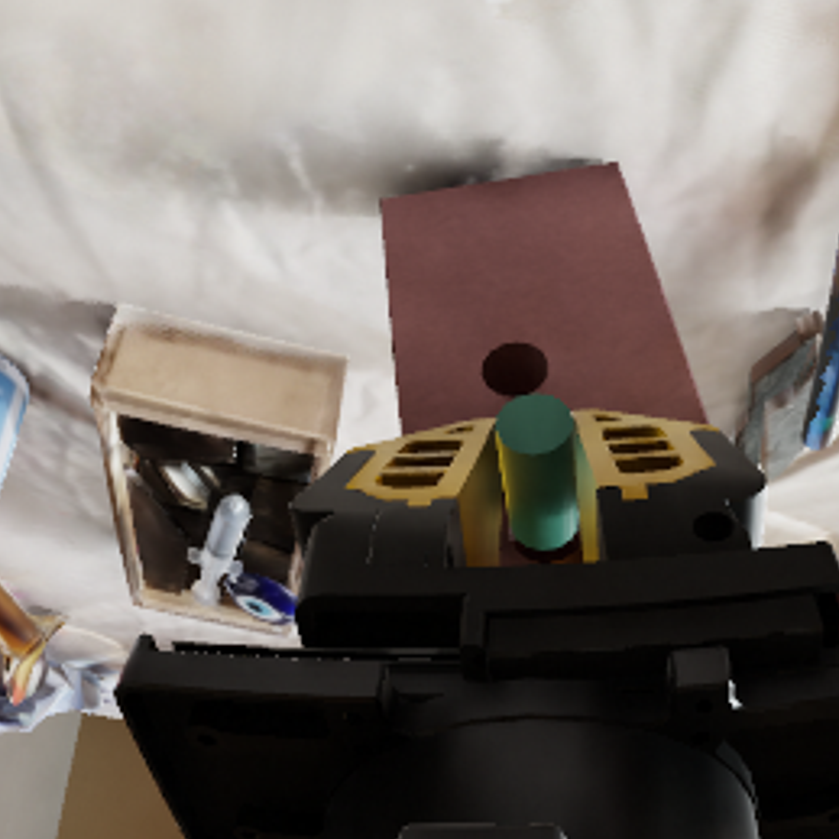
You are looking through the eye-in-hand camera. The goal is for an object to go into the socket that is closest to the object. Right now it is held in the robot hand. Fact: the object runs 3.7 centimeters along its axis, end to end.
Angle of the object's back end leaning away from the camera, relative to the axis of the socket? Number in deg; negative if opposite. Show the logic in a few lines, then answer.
If it were straight, the object would be seen about 27° from end-on
It's seen about 32° from end-on
Its back end leans 32 - 27 = 5° away from the camera, so its leading end points toward the camera
So: 5
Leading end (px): (544, 521)
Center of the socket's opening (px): (547, 528)
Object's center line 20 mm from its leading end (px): (539, 471)
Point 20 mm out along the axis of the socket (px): (542, 486)
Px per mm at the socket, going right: 4.4
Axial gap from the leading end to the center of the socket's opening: 4.2 mm
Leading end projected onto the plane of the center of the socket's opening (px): (545, 530)
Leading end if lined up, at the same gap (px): (546, 520)
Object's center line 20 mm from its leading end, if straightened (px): (539, 477)
